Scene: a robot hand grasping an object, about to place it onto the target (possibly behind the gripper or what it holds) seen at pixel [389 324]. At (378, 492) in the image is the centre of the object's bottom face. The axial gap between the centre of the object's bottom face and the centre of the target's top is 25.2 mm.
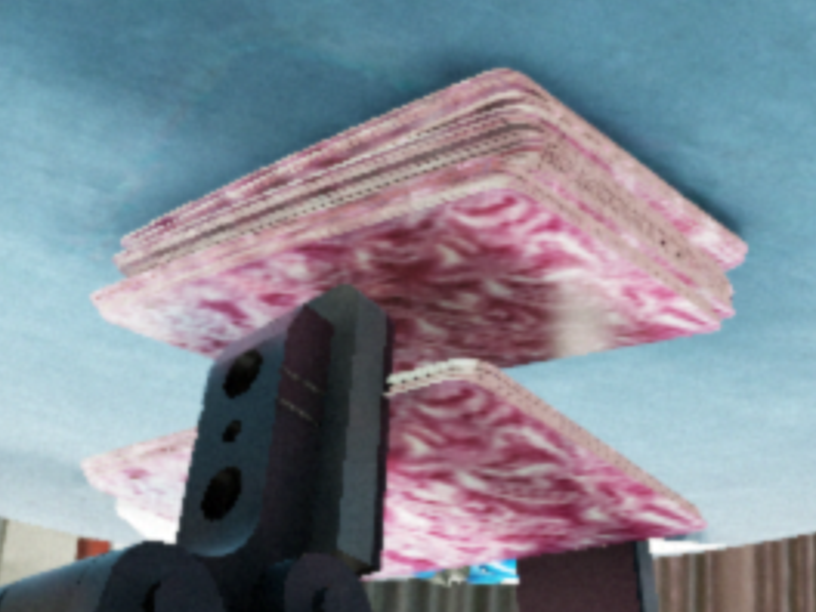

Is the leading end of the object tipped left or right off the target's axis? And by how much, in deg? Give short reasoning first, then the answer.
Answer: Leading end at (378, 492)
10 mm back along its center line: (368, 552)
If it were straight, that would be at (374, 554)
The difference has a component of 6.0 px left
At about 6.64 px/mm, that's 6.0 / 6.64 = 0.9 mm
Its back end leans asin(0.9 / 10) = 5° that way, so its leading end points right
So: Right, 5°
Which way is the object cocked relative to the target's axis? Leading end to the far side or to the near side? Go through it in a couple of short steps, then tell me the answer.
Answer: If it were straight, the object would be seen about 81° from end-on
It's seen about 70° from end-on
Its back end leans 81 - 70 = 11° to the near side, so its leading end points to the far side
So: Far side
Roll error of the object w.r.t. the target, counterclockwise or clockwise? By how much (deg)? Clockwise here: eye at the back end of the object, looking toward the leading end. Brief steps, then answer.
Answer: Across its leading end, its midline runs from (237, 414) to (491, 548)
Matched to the target, that would run from (239, 414) to (489, 549)
So it's rolled about 1° counterclockwise
So: Counterclockwise, 1°
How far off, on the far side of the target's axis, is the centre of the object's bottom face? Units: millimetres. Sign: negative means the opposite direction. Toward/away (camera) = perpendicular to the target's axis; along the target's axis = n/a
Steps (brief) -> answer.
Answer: Leading end at (378, 492), target at (389, 324)
Gap along the axis ≈ 25.2 mm
Pushed straight on, it lands at (390, 341)
Its miss has a component of 17.1 px to the far side
Scale that way ≈ 2.01 px/mm
Offset = 17.1 / 2.01 = 8.5 mm
So: 8.5
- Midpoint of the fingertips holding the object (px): (464, 440)
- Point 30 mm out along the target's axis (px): (374, 514)
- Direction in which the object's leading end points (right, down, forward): [0.13, -0.72, 0.69]
